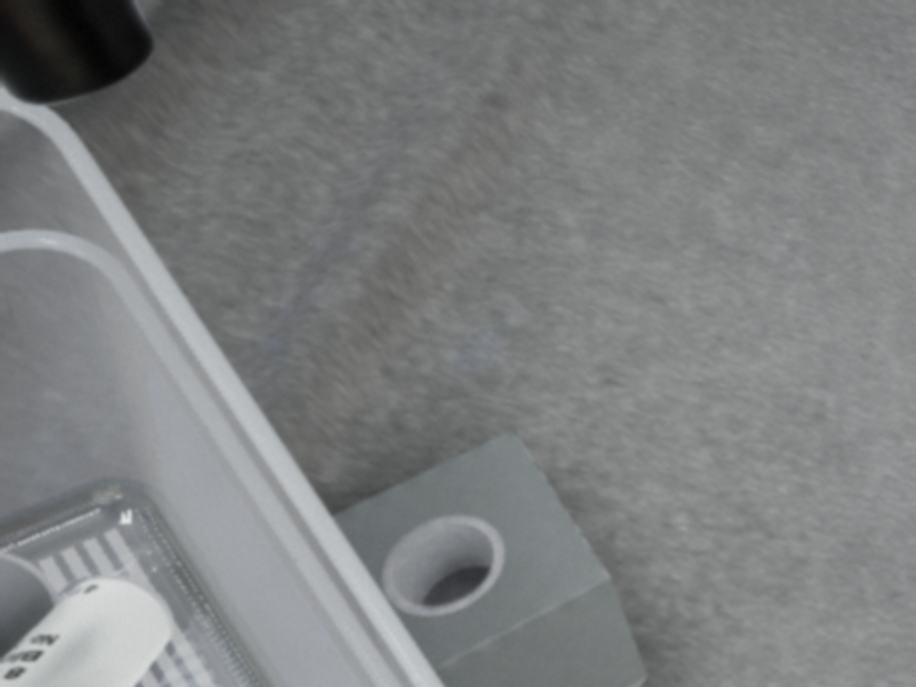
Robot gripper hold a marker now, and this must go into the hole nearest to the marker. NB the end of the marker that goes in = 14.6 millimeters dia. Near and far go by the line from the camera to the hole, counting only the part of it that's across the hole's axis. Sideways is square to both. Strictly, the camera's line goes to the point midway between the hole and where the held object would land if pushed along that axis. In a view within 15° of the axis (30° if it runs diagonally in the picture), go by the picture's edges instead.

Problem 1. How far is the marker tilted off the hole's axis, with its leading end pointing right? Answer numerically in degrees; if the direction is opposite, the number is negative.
2
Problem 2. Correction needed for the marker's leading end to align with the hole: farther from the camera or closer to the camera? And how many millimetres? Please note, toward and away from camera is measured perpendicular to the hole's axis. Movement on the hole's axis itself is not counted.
1.7 mm farther
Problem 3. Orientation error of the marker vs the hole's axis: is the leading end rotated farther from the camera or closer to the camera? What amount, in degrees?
8° closer
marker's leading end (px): (90, 76)
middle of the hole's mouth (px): (443, 563)
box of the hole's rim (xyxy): [392, 523, 493, 606]
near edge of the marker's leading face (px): (101, 96)
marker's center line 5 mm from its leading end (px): (50, 17)
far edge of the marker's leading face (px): (81, 58)
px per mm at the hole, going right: 6.7
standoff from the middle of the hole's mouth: 79.6 mm
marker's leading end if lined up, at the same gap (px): (137, 50)
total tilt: 8°
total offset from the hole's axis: 4.9 mm
